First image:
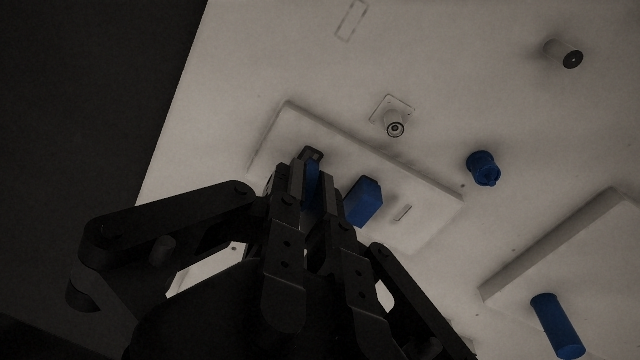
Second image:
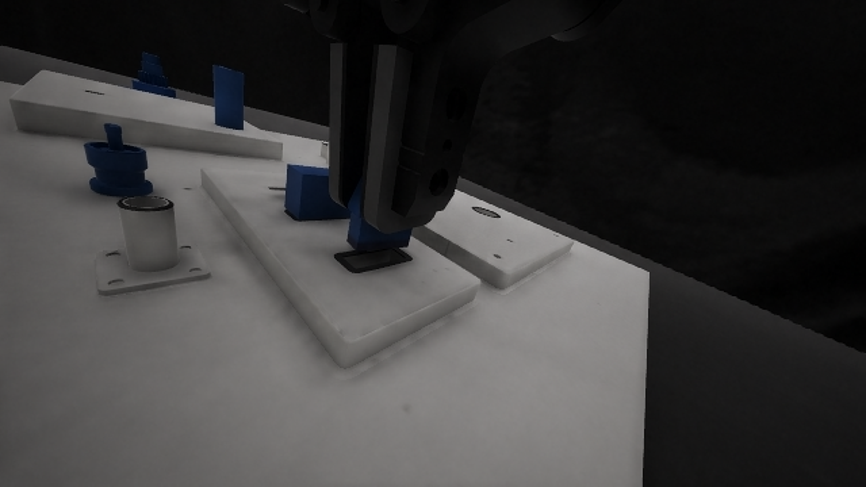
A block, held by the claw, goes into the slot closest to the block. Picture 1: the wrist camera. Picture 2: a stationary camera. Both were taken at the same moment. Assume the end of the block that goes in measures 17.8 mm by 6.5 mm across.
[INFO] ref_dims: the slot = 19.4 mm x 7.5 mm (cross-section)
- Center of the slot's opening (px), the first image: (304, 165)
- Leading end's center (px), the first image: (304, 170)
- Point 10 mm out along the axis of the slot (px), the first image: (303, 175)
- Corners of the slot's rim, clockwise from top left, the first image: (307, 148), (319, 155), (302, 180), (290, 174)
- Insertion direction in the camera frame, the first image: [0.05, -0.57, 0.82]
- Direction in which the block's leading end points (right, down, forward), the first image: [0.03, -0.58, 0.81]
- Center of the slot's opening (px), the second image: (376, 257)
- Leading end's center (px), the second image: (378, 244)
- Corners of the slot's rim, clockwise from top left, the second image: (341, 256), (392, 247), (406, 257), (355, 269)
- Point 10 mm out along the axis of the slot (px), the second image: (382, 227)
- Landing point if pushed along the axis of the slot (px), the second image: (376, 256)
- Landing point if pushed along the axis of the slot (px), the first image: (305, 165)

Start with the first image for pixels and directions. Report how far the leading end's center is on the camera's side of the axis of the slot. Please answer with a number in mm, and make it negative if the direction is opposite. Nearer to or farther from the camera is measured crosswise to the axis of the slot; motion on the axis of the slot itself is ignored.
-0.4

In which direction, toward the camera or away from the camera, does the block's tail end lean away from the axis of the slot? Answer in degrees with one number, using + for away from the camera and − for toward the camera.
1

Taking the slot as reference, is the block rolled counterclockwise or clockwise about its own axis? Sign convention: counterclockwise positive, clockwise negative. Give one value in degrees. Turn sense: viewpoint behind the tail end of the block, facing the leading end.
-8

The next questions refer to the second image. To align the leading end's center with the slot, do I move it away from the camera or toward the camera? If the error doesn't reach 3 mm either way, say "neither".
neither

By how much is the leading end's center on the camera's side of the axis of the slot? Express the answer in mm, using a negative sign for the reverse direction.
-0.5
